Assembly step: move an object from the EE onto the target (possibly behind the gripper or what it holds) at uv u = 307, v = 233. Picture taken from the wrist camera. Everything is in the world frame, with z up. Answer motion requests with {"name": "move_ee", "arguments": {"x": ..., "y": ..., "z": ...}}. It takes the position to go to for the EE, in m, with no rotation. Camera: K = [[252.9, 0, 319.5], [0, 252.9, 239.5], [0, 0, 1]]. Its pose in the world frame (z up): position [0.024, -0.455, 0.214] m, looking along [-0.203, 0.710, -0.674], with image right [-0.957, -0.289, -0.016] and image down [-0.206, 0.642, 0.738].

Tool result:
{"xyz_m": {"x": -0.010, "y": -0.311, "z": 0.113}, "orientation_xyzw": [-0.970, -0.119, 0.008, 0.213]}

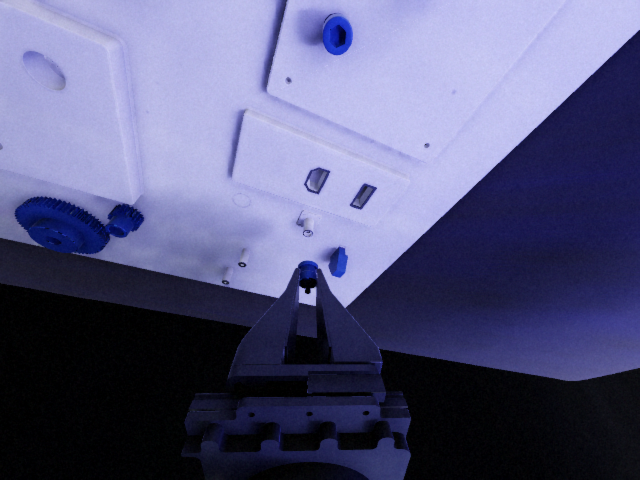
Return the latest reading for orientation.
[-0.970, -0.119, 0.008, 0.213]
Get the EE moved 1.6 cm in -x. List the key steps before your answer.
Now at {"x": -0.010, "y": -0.311, "z": 0.113}
Move by {"x": -0.016, "y": 0.000, "z": 0.000}
x: -0.010 - 0.016 = -0.026
y: -0.311 + 0.000 = -0.311
z: 0.113 + 0.000 = 0.113
Answer: {"name": "move_ee", "arguments": {"x": -0.026, "y": -0.311, "z": 0.113}}
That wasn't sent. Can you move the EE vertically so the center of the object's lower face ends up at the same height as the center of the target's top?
{"name": "move_ee", "arguments": {"x": -0.010, "y": -0.311, "z": 0.079}}
